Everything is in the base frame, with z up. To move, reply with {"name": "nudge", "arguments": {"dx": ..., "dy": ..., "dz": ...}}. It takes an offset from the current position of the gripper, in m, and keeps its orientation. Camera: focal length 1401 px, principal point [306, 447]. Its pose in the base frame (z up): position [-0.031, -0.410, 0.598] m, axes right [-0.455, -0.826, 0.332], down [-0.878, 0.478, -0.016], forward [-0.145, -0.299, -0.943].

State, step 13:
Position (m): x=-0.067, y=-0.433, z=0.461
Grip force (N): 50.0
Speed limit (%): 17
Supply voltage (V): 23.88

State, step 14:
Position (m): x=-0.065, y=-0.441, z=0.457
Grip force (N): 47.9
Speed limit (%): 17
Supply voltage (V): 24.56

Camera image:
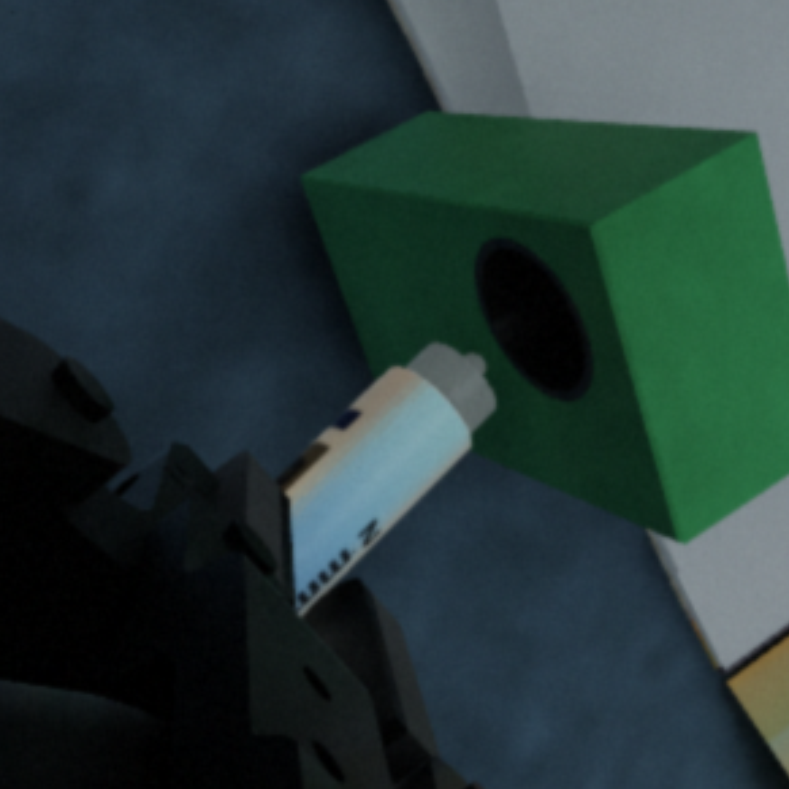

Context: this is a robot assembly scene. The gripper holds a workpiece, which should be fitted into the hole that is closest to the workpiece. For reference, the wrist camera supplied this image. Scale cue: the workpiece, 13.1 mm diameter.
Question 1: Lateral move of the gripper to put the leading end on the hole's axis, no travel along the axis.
{"name": "nudge", "arguments": {"dx": 0.002, "dy": 0.000, "dz": 0.007}}
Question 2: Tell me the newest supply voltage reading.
24.56 V
